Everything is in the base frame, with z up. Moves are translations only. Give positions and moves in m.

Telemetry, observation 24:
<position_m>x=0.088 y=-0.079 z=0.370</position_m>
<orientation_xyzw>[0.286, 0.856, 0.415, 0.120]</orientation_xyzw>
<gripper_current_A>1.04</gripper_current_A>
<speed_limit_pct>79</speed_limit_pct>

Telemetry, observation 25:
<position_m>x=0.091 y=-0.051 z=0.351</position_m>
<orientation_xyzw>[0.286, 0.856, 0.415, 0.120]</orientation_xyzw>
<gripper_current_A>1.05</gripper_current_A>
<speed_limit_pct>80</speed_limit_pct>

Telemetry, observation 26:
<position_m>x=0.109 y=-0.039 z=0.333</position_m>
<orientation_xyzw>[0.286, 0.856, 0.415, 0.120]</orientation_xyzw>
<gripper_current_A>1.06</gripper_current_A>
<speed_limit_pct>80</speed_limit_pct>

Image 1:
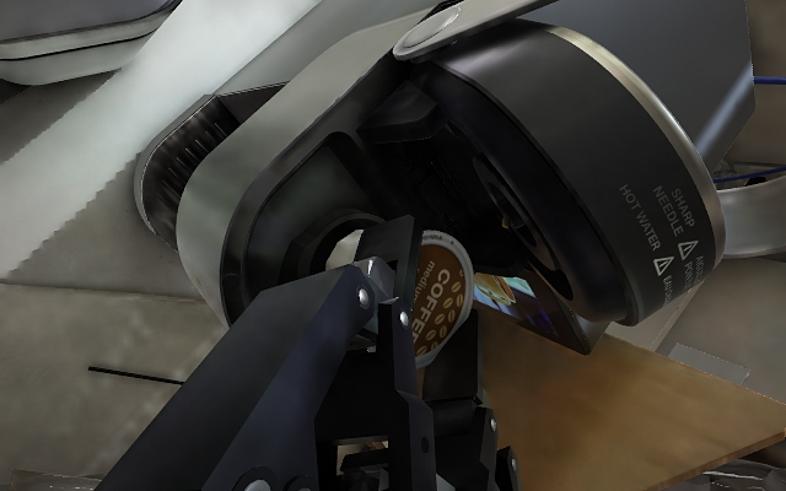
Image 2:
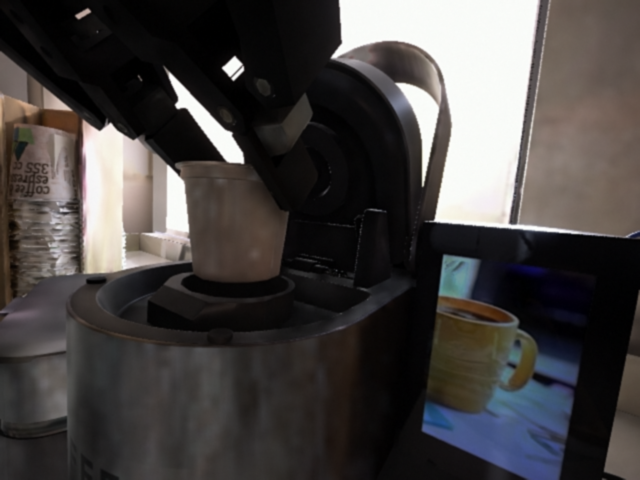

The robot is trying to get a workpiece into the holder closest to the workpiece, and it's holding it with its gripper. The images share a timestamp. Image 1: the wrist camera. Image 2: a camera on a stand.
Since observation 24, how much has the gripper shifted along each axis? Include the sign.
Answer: x=0.021 y=0.040 z=-0.037

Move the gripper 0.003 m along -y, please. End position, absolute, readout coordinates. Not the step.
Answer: x=0.109 y=-0.042 z=0.333
